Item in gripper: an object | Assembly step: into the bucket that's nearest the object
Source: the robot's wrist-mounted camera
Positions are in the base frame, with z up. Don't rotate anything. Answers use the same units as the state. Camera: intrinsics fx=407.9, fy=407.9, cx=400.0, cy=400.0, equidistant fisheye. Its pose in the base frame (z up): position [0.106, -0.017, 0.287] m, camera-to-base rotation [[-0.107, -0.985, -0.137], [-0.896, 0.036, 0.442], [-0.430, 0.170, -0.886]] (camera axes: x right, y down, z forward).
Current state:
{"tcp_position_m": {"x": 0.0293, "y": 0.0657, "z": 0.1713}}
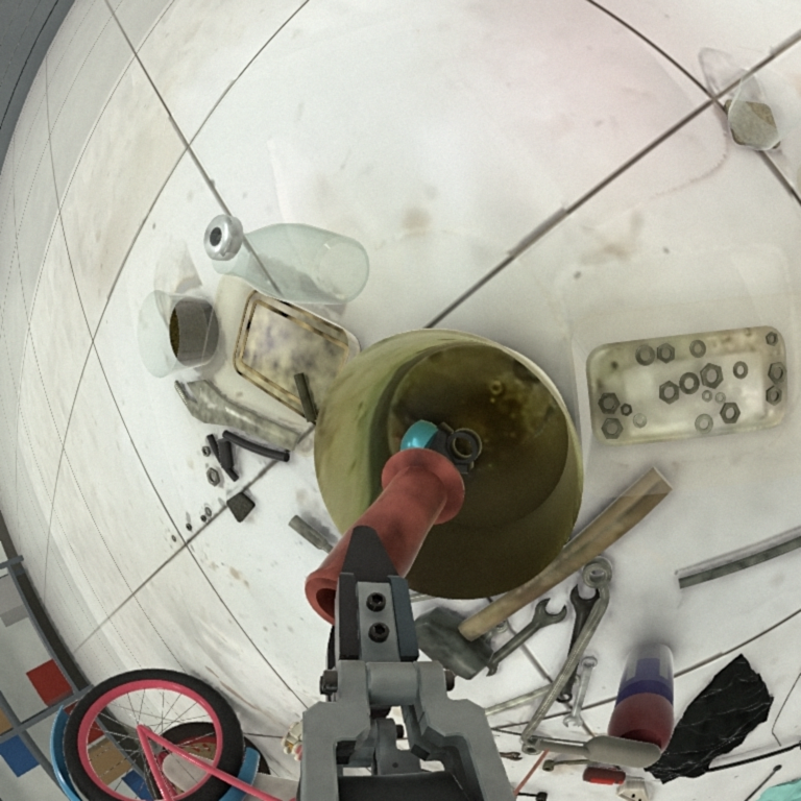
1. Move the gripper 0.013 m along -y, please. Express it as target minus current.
{"x": 0.0000, "y": -0.0130, "z": 0.0000}
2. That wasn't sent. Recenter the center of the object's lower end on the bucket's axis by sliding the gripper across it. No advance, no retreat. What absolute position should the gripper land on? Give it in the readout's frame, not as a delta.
{"x": 0.0243, "y": 0.0703, "z": 0.1713}
